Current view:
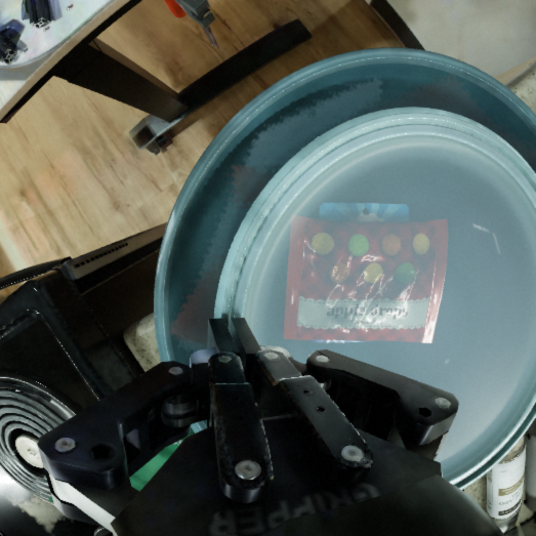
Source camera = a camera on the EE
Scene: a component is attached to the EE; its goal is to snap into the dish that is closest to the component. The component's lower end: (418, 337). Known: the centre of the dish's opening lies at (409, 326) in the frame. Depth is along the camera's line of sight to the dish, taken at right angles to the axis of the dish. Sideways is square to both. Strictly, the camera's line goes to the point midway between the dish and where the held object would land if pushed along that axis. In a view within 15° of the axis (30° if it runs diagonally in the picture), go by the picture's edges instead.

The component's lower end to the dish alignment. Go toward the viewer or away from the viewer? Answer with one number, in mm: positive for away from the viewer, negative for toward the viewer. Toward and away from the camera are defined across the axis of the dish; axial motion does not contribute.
0
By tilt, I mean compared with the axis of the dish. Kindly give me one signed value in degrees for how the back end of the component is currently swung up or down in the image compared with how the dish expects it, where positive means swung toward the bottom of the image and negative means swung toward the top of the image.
-8°
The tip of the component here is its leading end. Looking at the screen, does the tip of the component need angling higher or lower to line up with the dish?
Higher
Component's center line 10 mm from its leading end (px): (425, 342)
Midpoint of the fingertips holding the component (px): (225, 336)
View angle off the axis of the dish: 30°
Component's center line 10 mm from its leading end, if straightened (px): (424, 346)
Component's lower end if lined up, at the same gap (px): (418, 337)
